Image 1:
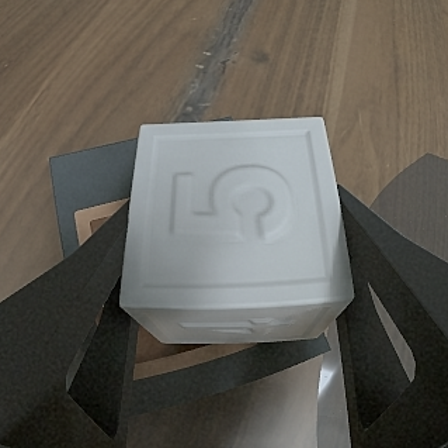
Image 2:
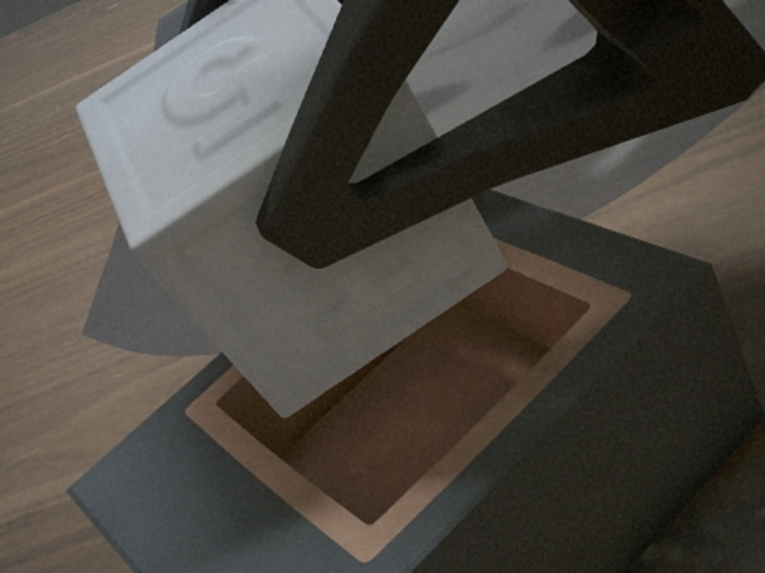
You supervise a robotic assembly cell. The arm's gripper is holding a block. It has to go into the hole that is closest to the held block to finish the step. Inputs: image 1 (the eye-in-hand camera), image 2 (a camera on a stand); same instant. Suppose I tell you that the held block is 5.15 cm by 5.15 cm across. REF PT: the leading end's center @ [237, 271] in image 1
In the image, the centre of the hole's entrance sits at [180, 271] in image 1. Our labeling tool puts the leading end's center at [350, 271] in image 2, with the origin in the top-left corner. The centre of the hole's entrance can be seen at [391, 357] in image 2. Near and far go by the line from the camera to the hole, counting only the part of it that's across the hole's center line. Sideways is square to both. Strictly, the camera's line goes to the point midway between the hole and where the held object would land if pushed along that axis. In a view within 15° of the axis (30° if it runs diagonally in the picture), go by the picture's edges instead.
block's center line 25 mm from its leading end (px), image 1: [236, 244]
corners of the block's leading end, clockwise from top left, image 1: [168, 208], [303, 203], [318, 338], [160, 343]
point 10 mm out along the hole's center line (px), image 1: [180, 264]
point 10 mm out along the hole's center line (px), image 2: [369, 321]
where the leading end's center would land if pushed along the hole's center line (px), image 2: [368, 302]
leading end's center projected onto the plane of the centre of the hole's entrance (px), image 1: [234, 278]
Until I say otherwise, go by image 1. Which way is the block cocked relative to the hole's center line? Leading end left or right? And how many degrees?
8.2 degrees right
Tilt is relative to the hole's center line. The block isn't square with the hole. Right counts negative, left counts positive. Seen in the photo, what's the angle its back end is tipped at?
8.2°
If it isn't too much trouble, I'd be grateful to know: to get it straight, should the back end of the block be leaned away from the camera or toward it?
Toward
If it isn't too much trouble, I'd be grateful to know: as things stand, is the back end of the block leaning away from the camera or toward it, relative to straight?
Away
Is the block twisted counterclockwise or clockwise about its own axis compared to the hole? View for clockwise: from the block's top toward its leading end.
clockwise
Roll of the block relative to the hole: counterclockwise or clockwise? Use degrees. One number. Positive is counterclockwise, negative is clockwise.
-18.4
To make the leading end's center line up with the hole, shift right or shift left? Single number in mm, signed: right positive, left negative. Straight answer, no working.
-19.7
